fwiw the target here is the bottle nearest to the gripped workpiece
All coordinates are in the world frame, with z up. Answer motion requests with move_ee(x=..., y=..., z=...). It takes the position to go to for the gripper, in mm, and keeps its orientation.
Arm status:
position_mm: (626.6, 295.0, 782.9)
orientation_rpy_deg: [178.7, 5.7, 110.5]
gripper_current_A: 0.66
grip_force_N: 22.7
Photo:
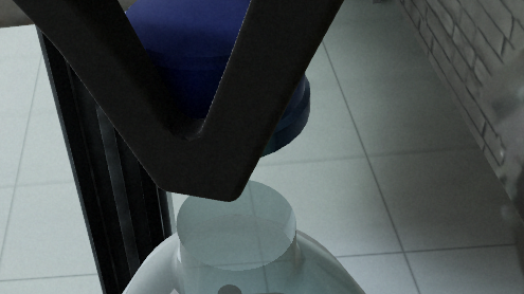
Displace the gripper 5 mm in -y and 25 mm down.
move_ee(x=626.6, y=290.0, z=757.9)
